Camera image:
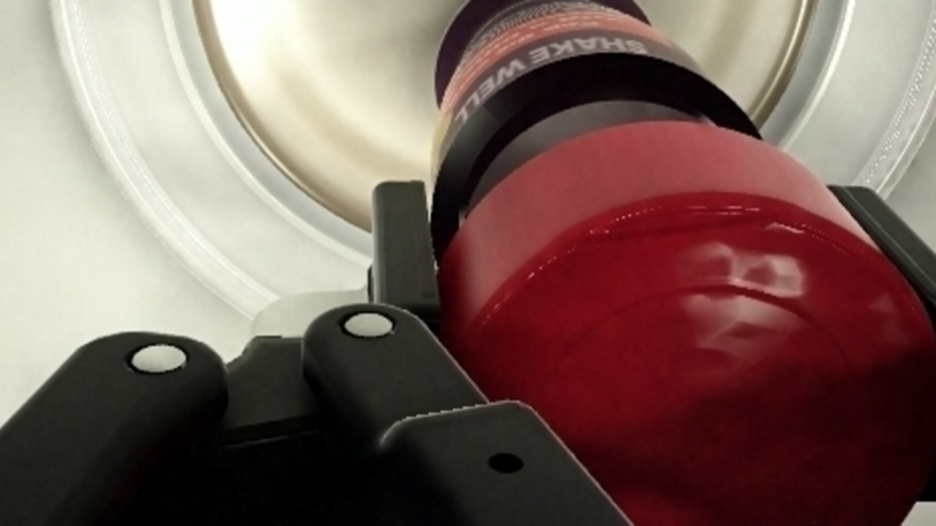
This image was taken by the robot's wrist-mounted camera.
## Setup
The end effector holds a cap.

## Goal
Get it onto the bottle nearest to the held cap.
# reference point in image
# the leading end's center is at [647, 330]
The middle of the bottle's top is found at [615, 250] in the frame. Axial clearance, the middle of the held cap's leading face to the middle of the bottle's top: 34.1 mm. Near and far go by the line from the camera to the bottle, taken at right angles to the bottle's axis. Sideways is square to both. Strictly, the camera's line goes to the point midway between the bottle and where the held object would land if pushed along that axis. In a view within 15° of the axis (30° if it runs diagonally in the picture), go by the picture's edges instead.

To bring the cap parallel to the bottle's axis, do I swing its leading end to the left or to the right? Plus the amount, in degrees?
1° right
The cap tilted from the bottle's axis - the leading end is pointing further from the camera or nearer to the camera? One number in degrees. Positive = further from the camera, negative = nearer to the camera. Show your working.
If it were straight, the cap would be seen about 25° from end-on
It's seen about 30° from end-on
Its tail end leans 30 - 25 = 5° further from the camera, so its leading end points nearer to the camera
=> -5
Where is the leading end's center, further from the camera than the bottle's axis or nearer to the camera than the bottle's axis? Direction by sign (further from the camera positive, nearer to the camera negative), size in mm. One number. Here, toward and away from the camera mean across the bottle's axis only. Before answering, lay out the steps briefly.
Leading end at [647, 330], bottle at [615, 250]
Gap along the axis ≈ 34.1 mm
Pushed straight on, it lands at [608, 230]
Its miss has a component of 21.1 px nearer to the camera
Scale that way ≈ 6.91 px/mm
Offset = 21.1 / 6.91 = 3.1 mm
=> -3.1
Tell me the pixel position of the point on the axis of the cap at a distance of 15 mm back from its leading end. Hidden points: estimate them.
[677, 400]
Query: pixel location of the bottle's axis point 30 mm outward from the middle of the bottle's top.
[649, 339]
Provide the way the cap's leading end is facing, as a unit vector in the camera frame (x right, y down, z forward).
[-0.01, -0.35, 0.94]
